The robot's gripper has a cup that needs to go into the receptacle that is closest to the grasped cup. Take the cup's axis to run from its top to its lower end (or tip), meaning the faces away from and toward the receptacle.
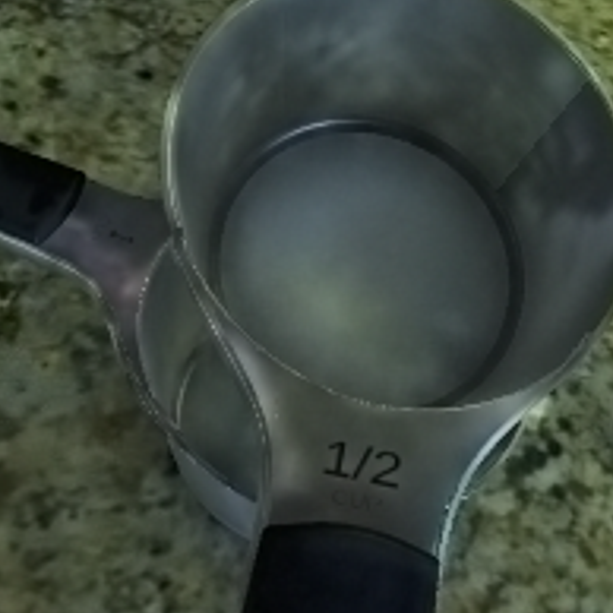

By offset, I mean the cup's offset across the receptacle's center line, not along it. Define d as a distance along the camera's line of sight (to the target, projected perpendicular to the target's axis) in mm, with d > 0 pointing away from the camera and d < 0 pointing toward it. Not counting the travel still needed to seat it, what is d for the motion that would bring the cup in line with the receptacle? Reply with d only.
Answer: -6.4
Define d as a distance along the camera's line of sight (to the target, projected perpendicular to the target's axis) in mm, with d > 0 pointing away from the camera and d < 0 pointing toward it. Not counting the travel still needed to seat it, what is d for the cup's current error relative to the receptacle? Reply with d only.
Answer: 6.4
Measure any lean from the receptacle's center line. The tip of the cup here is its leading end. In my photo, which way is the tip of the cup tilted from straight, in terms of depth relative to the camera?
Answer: Away from the camera
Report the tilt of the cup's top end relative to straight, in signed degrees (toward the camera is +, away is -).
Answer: +16°
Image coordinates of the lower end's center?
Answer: (369, 269)
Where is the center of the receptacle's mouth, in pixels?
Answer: (346, 327)
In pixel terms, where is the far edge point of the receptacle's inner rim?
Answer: (394, 195)
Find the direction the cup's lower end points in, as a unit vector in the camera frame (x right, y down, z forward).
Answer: [-0.17, 0.15, 0.97]
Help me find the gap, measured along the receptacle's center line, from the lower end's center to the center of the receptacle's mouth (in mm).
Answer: 12.2 mm
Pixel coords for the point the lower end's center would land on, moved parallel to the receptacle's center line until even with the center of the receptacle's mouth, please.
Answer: (356, 305)
